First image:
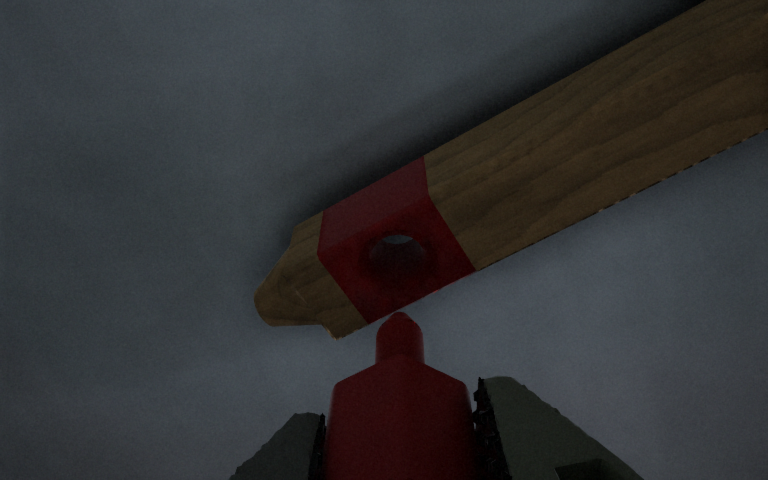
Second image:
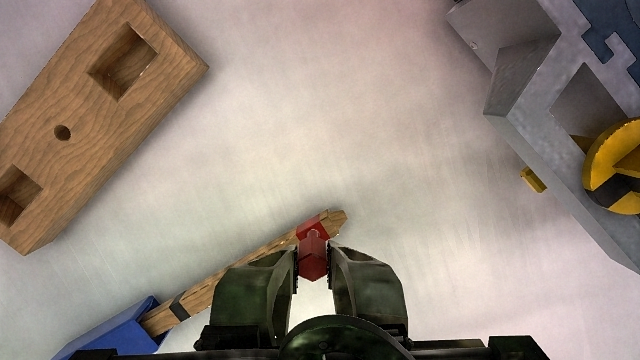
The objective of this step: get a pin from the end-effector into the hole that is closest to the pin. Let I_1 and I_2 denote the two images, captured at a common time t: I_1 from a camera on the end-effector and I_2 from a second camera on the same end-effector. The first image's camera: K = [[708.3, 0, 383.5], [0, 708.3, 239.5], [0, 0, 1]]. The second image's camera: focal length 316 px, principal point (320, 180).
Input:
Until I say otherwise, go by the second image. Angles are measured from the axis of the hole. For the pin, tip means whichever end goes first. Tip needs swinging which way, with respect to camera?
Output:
Away from the camera.

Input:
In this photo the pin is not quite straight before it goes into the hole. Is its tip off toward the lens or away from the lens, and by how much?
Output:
Toward the lens, 4°

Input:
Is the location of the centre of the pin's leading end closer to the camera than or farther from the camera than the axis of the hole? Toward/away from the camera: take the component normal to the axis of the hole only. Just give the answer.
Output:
closer

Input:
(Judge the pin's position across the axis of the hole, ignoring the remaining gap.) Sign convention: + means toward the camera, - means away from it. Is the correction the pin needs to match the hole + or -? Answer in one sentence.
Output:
The correction is -.

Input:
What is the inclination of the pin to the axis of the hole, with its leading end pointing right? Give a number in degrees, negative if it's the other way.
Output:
-1

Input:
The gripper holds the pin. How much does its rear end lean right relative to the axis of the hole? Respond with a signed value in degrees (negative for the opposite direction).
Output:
1
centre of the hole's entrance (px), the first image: (398, 265)
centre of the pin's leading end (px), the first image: (399, 319)
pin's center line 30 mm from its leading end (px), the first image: (400, 456)
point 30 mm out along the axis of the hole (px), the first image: (403, 398)
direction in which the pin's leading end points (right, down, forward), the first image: [0.02, -0.43, 0.90]
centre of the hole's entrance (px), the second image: (313, 236)
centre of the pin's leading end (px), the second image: (312, 230)
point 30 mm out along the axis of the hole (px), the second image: (312, 257)
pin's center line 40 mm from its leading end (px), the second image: (312, 264)
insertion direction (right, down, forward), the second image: [0.00, -0.25, 0.97]
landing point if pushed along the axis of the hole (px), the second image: (312, 227)
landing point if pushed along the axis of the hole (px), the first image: (398, 301)

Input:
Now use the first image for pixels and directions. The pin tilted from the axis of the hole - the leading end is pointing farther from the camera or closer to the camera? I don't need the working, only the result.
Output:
farther

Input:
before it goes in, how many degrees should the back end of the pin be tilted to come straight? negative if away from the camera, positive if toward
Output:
-5°
